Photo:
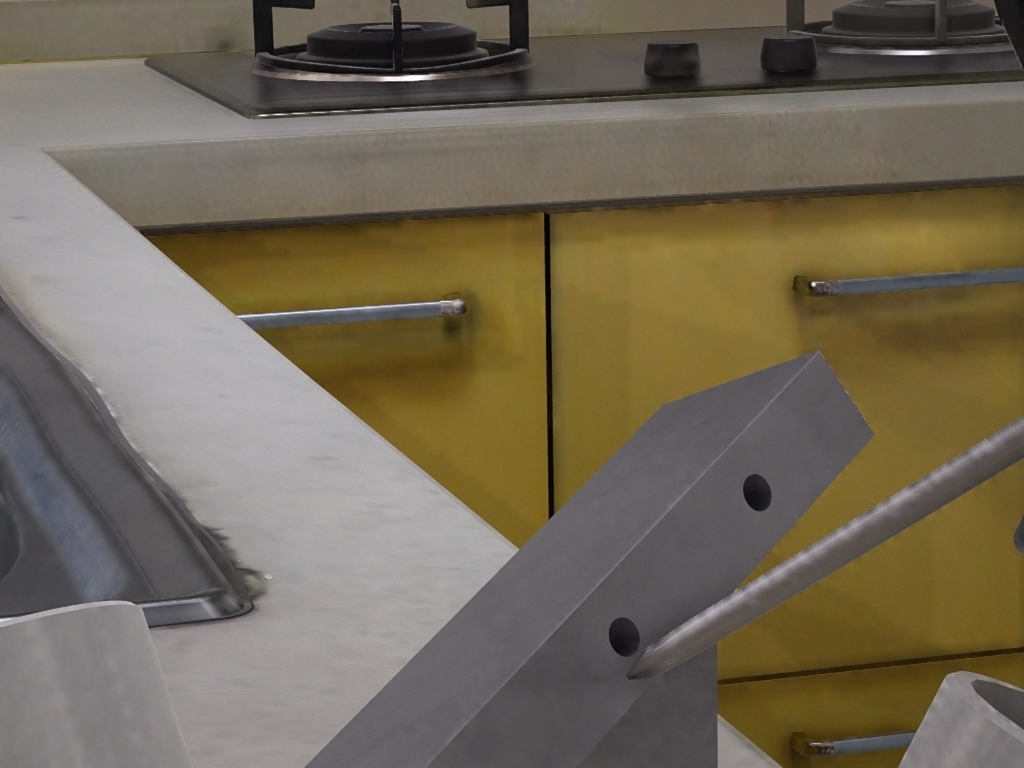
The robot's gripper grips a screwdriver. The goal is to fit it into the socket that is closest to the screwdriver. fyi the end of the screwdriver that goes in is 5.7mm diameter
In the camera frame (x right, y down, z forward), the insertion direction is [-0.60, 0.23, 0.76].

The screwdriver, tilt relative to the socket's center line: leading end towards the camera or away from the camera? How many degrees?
18° towards
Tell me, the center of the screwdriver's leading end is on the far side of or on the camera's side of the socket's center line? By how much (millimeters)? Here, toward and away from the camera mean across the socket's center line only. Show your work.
Leading end at [627, 676], socket at [624, 637]
Gap along the axis ≈ 2.7 mm
Pushed straight in, it lands at [618, 679]
Its miss has a component of 16.5 px towards the camera
Scale that way ≈ 4.38 px/mm
Offset = 16.5 / 4.38 = 3.8 mm
Answer: 3.8 mm to the camera's side
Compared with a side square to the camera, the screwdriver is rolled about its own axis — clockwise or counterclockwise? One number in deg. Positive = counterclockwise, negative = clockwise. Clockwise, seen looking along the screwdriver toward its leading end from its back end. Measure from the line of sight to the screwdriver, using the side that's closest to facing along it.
16
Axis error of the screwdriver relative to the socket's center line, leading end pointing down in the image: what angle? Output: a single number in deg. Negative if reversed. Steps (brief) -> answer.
Leading end at [627, 676]
50 mm back along its center line: [853, 539]
If it were straight, that would be at [827, 628]
The difference has a component of 80.3 px up in the image
At about 6.22 px/mm, that's 80.3 / 6.22 = 12.9 mm
Its back end leans asin(12.9 / 50) = 15° that way, so its leading end points down in the image
Answer: 15
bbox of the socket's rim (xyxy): [608, 617, 639, 656]
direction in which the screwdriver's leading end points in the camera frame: [-0.72, 0.50, 0.48]
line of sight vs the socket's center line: 41°
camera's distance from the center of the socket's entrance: 51.7 cm
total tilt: 23°
